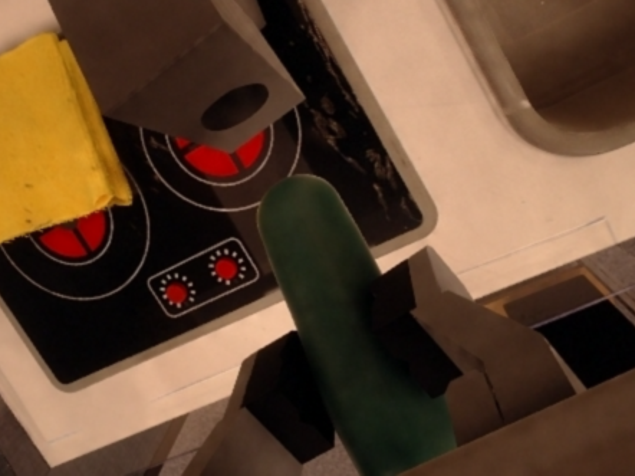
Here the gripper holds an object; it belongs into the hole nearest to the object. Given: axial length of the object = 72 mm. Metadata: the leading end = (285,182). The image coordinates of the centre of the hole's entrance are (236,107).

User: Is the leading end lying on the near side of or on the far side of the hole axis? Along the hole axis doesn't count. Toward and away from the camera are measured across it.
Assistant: near side
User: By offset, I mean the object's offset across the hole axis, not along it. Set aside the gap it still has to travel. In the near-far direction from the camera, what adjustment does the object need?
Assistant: Move it farther from the camera.
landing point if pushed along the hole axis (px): (227,87)
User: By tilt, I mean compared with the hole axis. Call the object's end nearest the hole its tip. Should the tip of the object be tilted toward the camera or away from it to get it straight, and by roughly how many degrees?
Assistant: Toward the camera, 13°
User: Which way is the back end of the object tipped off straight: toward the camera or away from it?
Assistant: The back end is tipped toward the camera.
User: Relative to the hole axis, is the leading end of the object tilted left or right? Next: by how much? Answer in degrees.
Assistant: 6 degrees right
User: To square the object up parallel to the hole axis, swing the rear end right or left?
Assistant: right
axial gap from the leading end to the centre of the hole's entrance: 35 mm
